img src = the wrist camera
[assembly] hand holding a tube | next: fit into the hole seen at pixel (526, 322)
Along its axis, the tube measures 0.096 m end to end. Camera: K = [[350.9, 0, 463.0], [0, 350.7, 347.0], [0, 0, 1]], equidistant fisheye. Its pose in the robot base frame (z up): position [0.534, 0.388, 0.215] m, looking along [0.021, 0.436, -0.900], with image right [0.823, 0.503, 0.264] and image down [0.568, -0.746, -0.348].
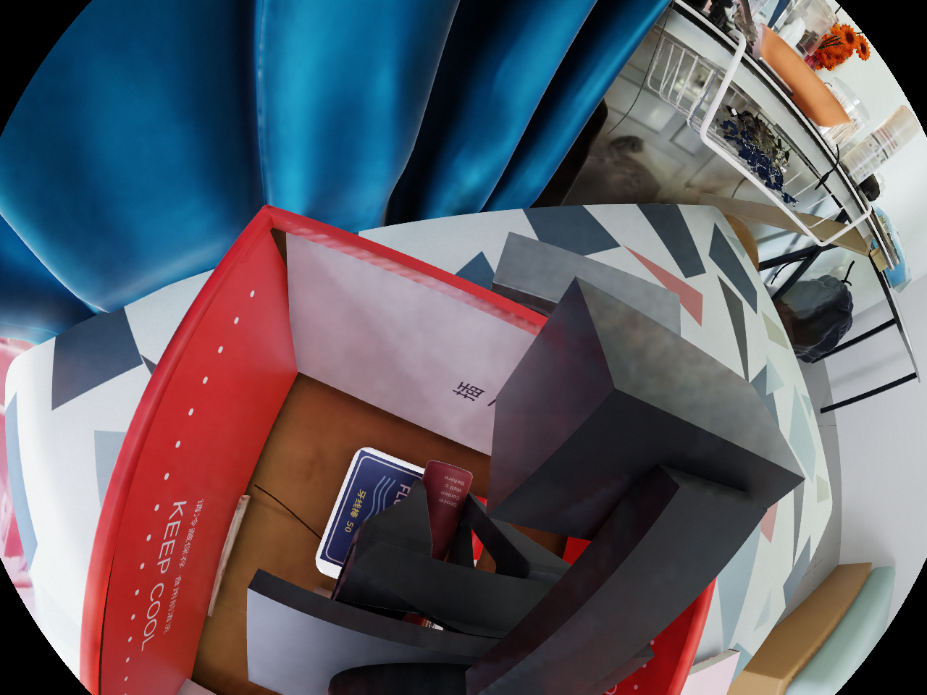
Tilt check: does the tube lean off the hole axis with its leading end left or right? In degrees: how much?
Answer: 0 degrees
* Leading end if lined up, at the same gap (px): (485, 472)
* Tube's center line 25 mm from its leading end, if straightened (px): (434, 515)
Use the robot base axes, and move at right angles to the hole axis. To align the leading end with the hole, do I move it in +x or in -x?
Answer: +x
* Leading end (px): (451, 466)
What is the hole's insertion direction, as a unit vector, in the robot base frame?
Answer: [-0.23, 0.97, 0.00]
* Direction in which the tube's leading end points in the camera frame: [0.30, -0.86, 0.41]
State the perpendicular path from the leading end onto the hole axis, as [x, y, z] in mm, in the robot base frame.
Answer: [9.8, 2.3, 21.6]
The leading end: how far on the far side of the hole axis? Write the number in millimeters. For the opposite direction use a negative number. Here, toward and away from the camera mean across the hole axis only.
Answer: 18.3
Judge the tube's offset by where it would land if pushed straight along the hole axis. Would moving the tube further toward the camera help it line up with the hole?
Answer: Yes
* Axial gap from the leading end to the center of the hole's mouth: 75.7 mm
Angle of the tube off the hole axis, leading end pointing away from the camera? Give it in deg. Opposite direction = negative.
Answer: -1
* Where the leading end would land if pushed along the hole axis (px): (494, 331)
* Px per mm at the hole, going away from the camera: 1.1
